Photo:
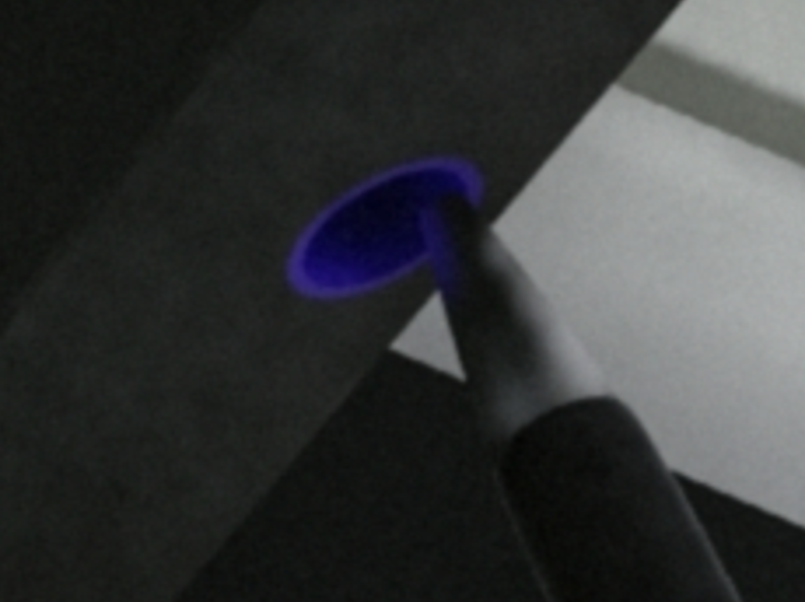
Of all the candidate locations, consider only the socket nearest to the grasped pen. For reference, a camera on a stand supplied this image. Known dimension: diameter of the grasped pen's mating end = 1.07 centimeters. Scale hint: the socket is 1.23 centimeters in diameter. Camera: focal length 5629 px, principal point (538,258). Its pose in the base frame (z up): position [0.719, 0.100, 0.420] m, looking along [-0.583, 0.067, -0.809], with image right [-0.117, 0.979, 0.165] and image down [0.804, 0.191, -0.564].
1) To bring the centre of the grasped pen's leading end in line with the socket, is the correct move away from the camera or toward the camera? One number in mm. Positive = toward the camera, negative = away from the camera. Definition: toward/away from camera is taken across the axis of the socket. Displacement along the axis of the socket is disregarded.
-3.9
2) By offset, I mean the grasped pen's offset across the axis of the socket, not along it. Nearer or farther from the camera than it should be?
nearer
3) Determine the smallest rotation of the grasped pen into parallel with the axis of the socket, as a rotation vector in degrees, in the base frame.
[0, 0, 3]
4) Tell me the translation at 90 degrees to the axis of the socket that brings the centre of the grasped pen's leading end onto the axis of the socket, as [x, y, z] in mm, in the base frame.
[1.1, -1.6, -5.2]
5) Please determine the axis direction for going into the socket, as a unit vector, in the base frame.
[-0.82, -0.57, 0.00]
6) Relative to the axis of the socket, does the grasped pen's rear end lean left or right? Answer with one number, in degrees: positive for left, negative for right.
+3.2
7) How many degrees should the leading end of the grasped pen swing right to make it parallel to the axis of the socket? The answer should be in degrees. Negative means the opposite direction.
-3.2
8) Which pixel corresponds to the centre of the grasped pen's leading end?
(442,207)
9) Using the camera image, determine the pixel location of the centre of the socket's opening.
(385,228)
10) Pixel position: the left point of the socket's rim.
(305,276)
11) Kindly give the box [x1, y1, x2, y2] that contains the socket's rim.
[302, 169, 467, 287]
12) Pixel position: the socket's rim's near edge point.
(363,191)
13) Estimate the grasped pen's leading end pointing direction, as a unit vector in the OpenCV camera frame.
[-0.41, -0.79, 0.46]
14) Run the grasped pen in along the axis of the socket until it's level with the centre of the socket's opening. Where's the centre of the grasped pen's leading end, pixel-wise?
(422,174)
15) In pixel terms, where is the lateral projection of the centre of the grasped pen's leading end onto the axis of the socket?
(404,261)
